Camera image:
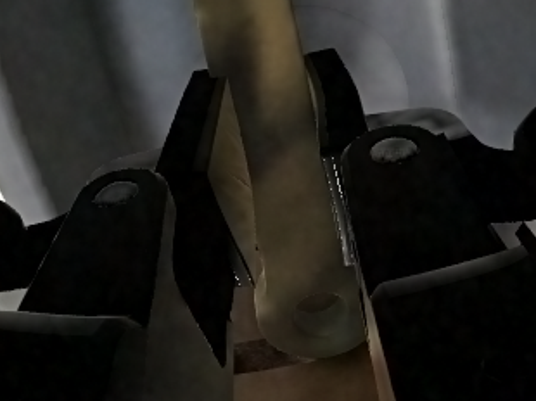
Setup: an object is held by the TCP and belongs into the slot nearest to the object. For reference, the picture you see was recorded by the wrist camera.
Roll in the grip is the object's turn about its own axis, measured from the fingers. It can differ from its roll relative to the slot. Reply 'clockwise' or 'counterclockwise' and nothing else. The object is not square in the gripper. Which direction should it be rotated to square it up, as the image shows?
clockwise
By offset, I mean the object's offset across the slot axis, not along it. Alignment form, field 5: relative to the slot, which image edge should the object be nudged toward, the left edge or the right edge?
Left edge
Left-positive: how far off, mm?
-14.1 mm
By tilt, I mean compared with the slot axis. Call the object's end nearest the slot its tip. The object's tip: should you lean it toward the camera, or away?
away
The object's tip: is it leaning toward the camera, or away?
toward
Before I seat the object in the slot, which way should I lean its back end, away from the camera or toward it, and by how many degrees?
Toward the camera, by 7.8 degrees.
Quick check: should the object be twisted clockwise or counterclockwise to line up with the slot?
clockwise
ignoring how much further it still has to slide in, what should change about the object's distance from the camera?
make it farther
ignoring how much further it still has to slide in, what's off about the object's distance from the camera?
it's too close
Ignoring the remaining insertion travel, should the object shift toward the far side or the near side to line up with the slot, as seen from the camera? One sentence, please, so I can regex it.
It should shift toward the far side.
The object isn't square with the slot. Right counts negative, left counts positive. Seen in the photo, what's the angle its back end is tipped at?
-3.1°
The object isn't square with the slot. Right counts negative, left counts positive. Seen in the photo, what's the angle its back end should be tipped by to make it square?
3.1°
